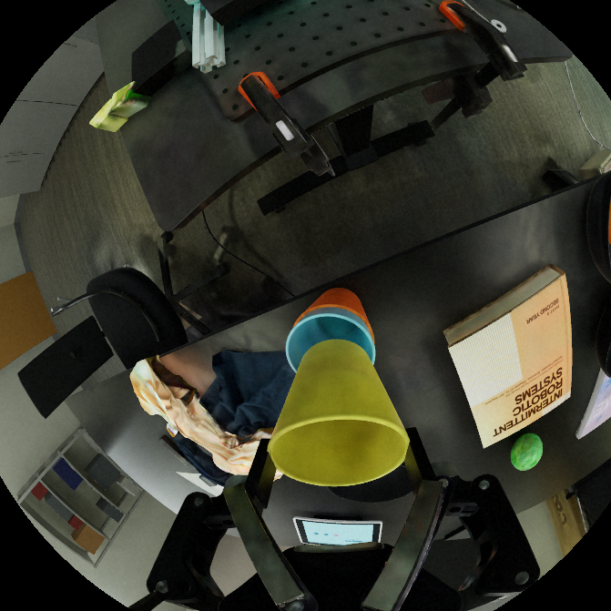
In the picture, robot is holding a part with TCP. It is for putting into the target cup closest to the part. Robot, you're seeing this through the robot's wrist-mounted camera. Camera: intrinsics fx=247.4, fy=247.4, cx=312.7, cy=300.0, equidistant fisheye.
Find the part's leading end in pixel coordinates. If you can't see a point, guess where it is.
[335, 367]
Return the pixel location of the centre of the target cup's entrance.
[329, 355]
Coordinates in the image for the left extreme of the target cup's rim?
[287, 346]
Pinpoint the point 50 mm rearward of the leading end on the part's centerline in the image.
[337, 415]
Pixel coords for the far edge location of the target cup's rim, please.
[323, 386]
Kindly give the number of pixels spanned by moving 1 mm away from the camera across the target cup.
1.0
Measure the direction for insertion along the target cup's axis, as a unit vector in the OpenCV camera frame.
[0.18, -0.36, 0.92]
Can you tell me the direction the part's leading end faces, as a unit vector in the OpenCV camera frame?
[0.04, -0.40, 0.92]
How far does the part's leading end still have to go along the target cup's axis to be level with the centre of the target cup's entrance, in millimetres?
17.3 mm
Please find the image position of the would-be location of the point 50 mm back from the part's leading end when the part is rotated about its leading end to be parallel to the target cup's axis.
[327, 412]
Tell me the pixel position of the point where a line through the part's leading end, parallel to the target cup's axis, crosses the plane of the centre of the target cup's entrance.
[337, 355]
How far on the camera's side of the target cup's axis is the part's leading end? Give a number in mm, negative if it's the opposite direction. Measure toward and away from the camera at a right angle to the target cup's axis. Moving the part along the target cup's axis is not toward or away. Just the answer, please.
1.5
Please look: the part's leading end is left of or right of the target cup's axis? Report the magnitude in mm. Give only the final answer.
right, 6.7 mm
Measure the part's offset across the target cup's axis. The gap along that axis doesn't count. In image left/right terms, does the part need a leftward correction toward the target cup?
Yes
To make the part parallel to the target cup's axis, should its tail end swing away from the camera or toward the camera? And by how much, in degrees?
toward, 1 degree
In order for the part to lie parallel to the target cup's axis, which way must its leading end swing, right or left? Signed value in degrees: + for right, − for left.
8
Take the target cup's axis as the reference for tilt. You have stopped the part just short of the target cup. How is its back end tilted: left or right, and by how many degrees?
Right, 8°
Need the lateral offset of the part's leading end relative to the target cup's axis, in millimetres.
6.8 mm
